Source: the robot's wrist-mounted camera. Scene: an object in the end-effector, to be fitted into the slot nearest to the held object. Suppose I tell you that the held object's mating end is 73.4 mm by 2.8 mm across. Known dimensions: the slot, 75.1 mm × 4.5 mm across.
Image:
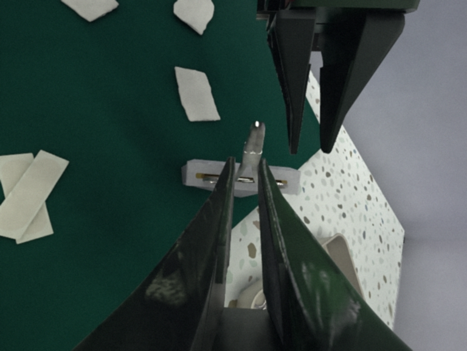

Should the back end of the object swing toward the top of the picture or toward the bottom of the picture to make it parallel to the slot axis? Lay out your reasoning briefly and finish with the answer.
Leading end at x=244, y=185
50 mm back along its center line: x=246, y=176
If it were straight, that would be at x=249, y=197
The difference has a component of 20.3 px toward the top of the picture
At about 1.43 px/mm, that's 20.3 / 1.43 = 14.2 mm
Its back end leans asin(14.2 / 50) = 16° that way, so its leading end points toward the bottom of the picture
=> Down

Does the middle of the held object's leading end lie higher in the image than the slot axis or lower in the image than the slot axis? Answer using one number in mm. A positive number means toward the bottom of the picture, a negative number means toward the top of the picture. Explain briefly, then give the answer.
Leading end at x=244, y=185, slot at x=241, y=179
Gap along the axis ≈ 1.9 mm
Pushed straight in, it lands at x=244, y=184
Its miss has a component of 5.5 px toward the bottom of the picture
Scale that way ≈ 1.07 px/mm
Offset = 5.5 / 1.07 = 5.1 mm
=> 5.1

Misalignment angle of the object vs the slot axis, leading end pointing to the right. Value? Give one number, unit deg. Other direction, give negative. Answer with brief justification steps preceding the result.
Leading end at x=244, y=185
50 mm back along its center line: x=246, y=176
If it were straight, that would be at x=249, y=197
The difference has a component of 2.7 px to the left
At about 1.45 px/mm, that's 2.7 / 1.45 = 1.9 mm
Its back end leans asin(1.9 / 50) = 2° that way, so its leading end points to the right
=> 2
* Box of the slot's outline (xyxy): [200, 173, 282, 185]
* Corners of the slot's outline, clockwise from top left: x=201, y=173, x=282, y=180, x=281, y=185, x=200, y=178
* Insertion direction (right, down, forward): [-0.01, -0.12, 0.99]
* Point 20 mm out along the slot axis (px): x=242, y=182
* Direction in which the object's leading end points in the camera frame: [0.02, 0.16, 0.99]
